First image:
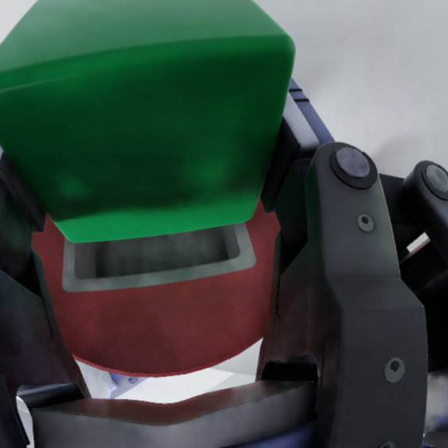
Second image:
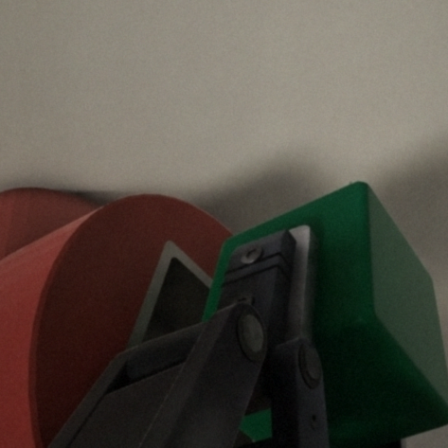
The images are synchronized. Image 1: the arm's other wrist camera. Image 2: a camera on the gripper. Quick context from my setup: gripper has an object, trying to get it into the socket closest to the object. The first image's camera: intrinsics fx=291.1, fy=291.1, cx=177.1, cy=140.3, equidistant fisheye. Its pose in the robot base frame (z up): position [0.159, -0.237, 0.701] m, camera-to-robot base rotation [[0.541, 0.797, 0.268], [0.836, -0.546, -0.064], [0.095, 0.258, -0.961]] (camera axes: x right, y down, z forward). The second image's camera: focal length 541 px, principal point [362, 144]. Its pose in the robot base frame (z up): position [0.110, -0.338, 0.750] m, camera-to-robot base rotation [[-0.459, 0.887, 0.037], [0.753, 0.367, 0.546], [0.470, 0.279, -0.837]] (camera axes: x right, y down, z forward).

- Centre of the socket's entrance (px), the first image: [149, 199]
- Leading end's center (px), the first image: [153, 163]
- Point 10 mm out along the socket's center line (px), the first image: [144, 181]
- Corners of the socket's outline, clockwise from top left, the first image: [82, 153], [207, 135], [242, 257], [74, 279]
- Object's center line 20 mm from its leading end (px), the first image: [144, 113]
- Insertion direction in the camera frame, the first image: [0.06, 0.70, 0.71]
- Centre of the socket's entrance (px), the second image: [207, 370]
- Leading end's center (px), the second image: [254, 350]
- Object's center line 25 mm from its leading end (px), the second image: [328, 322]
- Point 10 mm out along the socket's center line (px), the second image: [235, 359]
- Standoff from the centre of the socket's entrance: 14 mm
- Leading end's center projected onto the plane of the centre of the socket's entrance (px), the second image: [216, 365]
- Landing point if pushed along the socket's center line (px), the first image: [158, 189]
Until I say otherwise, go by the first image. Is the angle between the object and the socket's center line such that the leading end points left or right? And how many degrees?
1° left
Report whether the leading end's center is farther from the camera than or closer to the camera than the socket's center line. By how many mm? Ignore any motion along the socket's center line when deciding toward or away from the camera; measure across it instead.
3 mm farther
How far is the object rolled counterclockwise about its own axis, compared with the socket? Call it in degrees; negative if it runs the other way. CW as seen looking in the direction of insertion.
-1
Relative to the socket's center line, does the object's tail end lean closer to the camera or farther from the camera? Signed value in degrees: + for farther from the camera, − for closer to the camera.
0
